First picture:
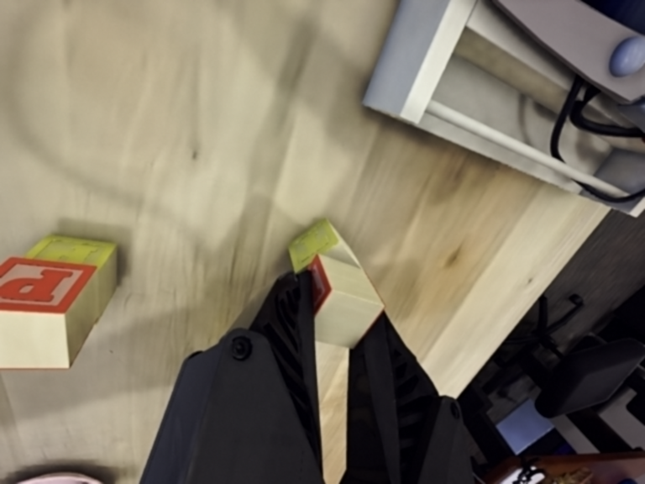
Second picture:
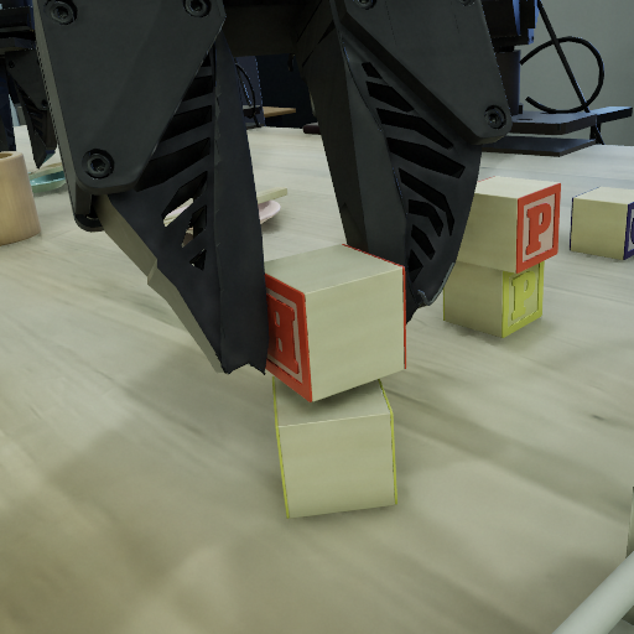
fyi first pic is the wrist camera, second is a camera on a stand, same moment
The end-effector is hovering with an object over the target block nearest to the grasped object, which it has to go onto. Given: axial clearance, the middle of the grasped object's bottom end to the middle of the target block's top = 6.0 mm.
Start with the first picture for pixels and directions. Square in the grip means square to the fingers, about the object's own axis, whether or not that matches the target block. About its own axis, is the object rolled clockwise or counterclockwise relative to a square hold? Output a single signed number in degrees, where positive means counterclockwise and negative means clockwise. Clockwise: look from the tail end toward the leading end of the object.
8
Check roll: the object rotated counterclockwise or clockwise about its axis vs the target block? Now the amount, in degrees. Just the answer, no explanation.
26° counterclockwise
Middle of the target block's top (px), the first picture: (332,273)
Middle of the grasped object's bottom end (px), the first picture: (328,282)
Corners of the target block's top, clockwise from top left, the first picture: (294,273), (339,241), (366,274), (325,302)
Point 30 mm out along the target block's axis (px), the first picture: (349,312)
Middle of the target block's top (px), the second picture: (328,392)
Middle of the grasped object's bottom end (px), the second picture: (330,366)
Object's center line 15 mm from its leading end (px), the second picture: (327,315)
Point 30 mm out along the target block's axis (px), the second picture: (319,289)
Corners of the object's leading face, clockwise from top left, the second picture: (257,363), (346,335), (406,369), (310,403)
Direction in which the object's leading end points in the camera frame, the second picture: [0.06, 0.93, 0.37]
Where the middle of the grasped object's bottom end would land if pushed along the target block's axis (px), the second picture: (332,385)
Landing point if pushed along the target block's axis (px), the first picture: (325,276)
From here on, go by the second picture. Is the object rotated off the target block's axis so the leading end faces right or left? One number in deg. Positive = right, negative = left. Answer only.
-1
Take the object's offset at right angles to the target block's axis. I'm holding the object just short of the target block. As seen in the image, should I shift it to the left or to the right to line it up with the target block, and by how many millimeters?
To the left, 1 mm
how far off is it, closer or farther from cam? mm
farther, 4 mm
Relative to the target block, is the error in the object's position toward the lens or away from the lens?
Away from the lens
